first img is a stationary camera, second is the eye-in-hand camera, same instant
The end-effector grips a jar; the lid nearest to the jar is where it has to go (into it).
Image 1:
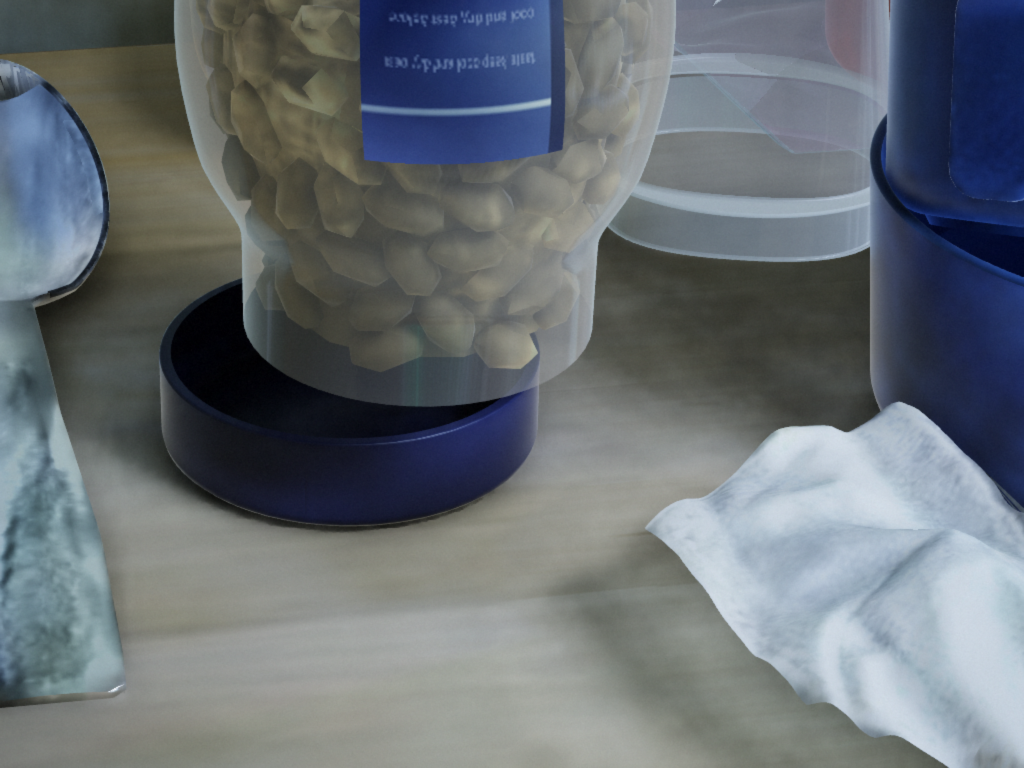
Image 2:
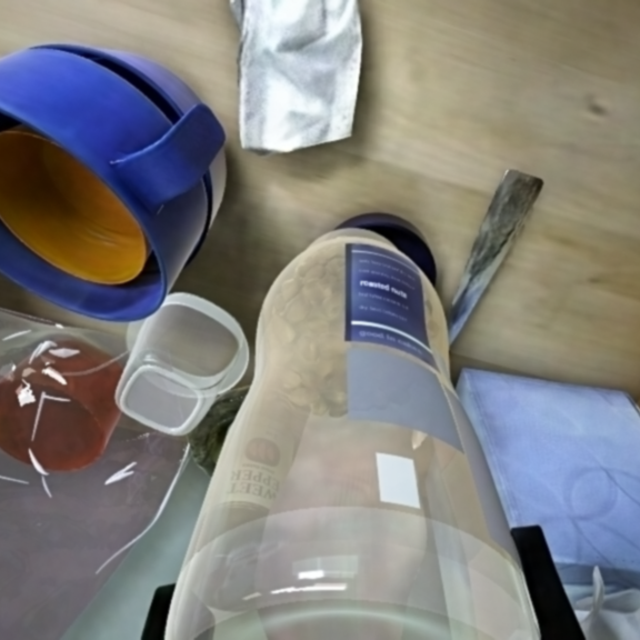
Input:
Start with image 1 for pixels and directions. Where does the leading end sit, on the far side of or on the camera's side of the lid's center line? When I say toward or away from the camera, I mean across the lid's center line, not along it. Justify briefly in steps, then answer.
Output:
Image 1: leading end at (418, 320), lid at (350, 347)
Image 2: leading end at (351, 281), lid at (375, 279)
Let g be the gap along the axis, d the offset away from image 1's camera, and s the offset to the right in image 1
s ≈ 11.8 mm
In image 1 it looks 4.8 mm out along the axis: 0.88 g + 0.48 d - 0.01 s = 4.8
In image 2 it looks -13.1 mm across the axis (right is positive): -0.56 d - 0.83 s = -13.1
Solving: g = 2.4 mm, d = 5.9 mm
Final answer: far side

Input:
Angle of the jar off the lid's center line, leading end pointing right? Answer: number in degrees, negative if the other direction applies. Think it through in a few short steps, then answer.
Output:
Leading end at (418, 320)
50 mm back along its center line: (420, 57)
If it were straight, that would be at (420, 57)
The difference has a component of 0.6 px left
At about 5.98 px/mm, that's 0.6 / 5.98 = 0.1 mm
Its rear end leans asin(0.1 / 50) = 0° that way
Final answer: 0

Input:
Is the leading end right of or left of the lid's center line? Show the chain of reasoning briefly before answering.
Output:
Leading end at (418, 320), lid at (350, 347)
Gap along the axis ≈ 2.3 mm
Pushed straight in, it lands at (418, 332)
Its miss has a component of 67.9 px right
Scale that way ≈ 5.73 px/mm
Offset = 67.9 / 5.73 = 11.8 mm
Final answer: right
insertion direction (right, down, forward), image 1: [-0.02, 0.87, 0.49]
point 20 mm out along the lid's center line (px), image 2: (377, 296)
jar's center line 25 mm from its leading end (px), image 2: (351, 303)
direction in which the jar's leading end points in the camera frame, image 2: [0.04, -0.51, 0.86]
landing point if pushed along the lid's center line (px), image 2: (351, 279)

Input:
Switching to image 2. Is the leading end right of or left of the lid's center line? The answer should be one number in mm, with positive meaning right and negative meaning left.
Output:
-13.2

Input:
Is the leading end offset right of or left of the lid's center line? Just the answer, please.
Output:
left
